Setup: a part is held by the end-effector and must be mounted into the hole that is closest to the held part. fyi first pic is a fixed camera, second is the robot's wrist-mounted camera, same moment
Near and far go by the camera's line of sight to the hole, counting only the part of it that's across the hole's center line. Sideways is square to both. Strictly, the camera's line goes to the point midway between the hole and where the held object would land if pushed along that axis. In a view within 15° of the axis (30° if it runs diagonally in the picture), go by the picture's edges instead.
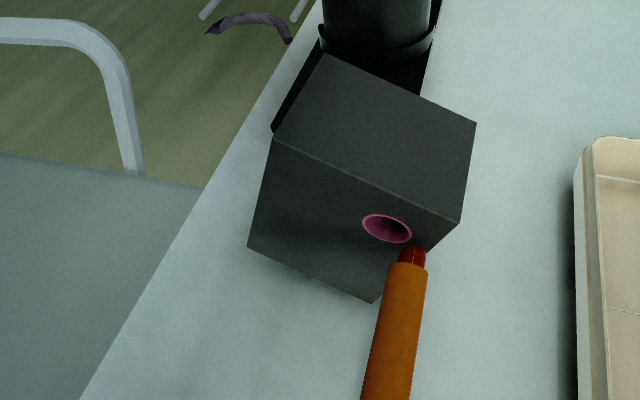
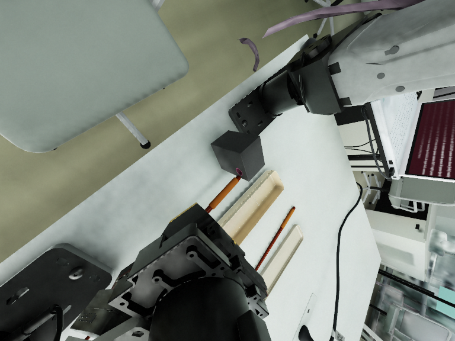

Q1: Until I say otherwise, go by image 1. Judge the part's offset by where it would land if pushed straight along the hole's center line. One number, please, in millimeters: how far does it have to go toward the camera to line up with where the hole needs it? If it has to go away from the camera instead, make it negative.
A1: +4 mm

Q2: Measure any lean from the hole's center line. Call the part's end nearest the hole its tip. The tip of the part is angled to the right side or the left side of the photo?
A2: It is angled to the left side.

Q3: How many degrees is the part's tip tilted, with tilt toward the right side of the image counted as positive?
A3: -2°

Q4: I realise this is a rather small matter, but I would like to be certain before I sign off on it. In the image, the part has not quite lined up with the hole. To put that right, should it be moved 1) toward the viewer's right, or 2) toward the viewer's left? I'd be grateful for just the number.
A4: 2
